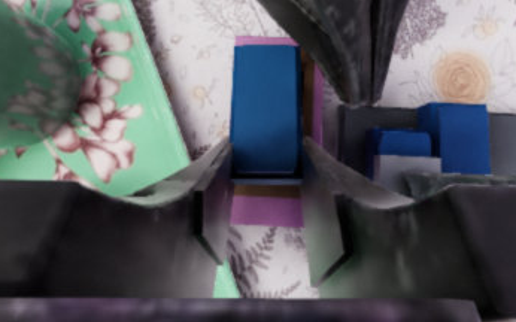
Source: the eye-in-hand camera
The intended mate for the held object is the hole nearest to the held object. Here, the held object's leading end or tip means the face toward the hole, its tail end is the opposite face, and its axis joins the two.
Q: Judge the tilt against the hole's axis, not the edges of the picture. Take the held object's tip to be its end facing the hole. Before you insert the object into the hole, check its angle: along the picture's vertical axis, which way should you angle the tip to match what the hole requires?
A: Up

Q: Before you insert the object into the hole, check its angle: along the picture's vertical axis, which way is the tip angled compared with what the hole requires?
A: Down

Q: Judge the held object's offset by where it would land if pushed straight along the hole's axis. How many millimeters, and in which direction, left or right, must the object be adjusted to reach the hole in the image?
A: 3 mm, right

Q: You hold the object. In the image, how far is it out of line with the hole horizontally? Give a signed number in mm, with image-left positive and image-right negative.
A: +3 mm

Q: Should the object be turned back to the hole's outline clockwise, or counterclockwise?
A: clockwise

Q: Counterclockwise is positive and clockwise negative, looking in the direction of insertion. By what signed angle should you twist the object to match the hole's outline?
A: -2°

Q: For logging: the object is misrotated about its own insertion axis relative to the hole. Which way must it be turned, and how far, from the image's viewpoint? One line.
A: clockwise 2 degrees

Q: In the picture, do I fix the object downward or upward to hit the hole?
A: Fix it upward in the picture.

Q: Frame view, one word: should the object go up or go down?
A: up

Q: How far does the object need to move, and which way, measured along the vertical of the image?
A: 2 mm toward the top
